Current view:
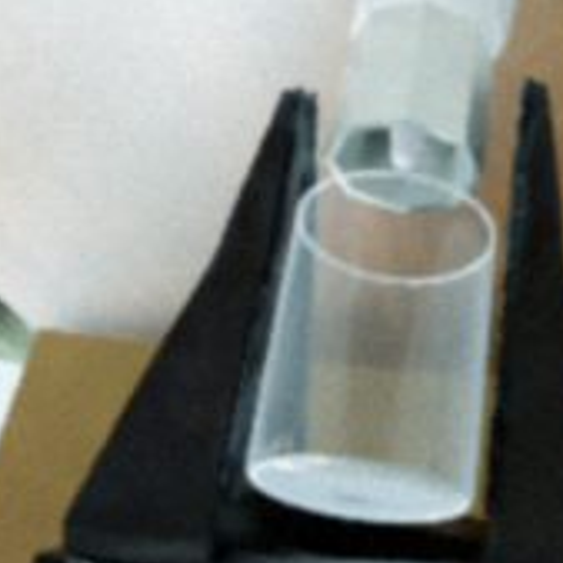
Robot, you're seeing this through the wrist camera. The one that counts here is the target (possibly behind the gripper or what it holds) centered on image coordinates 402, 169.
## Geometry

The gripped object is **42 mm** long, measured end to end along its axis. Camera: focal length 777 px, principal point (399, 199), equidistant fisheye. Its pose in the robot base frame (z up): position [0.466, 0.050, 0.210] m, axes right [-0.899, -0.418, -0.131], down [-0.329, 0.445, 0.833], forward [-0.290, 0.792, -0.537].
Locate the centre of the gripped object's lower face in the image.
(395, 230)

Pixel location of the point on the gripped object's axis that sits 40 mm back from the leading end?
(359, 485)

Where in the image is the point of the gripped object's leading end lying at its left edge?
(296, 215)

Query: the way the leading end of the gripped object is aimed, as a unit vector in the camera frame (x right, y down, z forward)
[0.12, -0.81, 0.57]

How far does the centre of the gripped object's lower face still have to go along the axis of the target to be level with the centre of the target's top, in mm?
10.0 mm

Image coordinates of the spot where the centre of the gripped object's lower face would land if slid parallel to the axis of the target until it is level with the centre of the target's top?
(404, 177)

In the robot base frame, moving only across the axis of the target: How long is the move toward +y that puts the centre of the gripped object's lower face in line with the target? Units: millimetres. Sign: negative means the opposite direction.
-1.9

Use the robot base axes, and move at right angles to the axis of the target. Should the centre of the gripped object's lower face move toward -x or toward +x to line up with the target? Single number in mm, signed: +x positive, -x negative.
1.2

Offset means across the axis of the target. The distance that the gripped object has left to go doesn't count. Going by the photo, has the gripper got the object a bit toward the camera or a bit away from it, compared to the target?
A bit away from the camera, 2.3 mm.

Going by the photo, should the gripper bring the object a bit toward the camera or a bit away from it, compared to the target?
A bit toward the camera, 2.3 mm.

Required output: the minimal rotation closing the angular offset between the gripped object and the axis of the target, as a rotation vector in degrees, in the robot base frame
[-3, 0, 0]

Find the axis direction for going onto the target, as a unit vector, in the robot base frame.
[0.00, 0.00, -1.00]

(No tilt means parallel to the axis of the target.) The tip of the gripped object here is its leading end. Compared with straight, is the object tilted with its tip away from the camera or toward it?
It's tilted with its tip away from the camera.
